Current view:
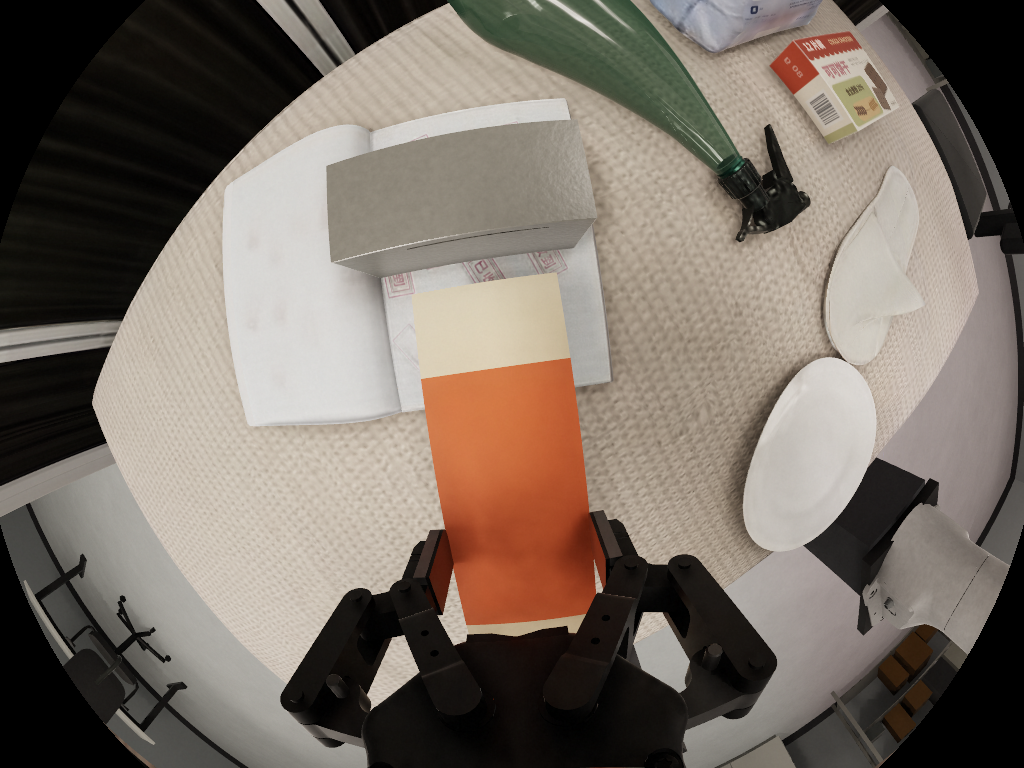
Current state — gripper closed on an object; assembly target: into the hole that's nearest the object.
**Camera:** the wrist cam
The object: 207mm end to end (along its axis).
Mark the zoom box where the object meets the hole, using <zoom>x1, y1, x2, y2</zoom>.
<zoom>170, 120, 720, 670</zoom>
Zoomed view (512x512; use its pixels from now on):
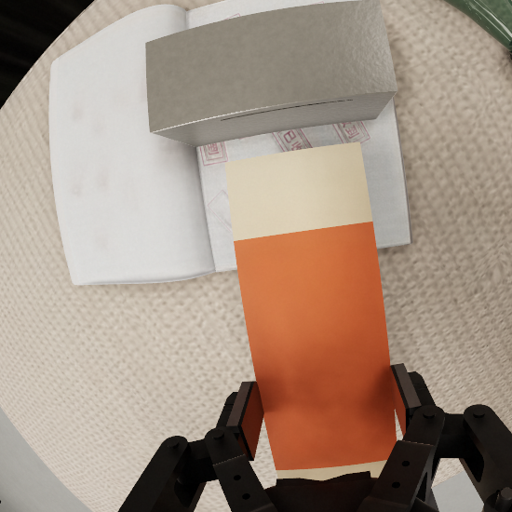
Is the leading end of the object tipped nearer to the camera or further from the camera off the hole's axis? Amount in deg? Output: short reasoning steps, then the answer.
If it were straight, the object would be seen about 83° from end-on
It's seen about 73° from end-on
Its back end leans 83 - 73 = 10° nearer to the camera, so its leading end points further from the camera
Answer: 10° further
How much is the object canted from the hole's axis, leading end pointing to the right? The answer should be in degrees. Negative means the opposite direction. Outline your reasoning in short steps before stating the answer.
Leading end at (291, 151)
50 mm back along its center line: (304, 253)
If it were straight, that would be at (305, 251)
The difference has a component of 0.6 px to the left
At about 2.06 px/mm, that's 0.6 / 2.06 = 0.3 mm
Its back end leans asin(0.3 / 50) = 0° that way
Answer: 0
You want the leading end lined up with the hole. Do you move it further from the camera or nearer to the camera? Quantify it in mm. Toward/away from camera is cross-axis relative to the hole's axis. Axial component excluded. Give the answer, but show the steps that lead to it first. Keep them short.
Leading end at (291, 151), hole at (285, 108)
Gap along the axis ≈ 23.4 mm
Pushed straight in, it lands at (285, 105)
Its miss has a component of 2.7 px nearer to the camera
Scale that way ≈ 0.5 px/mm
Offset = 2.7 / 0.5 = 5.4 mm
Answer: 5.4 mm further
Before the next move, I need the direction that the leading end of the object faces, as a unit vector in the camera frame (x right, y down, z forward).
[-0.14, -0.99, 0.01]
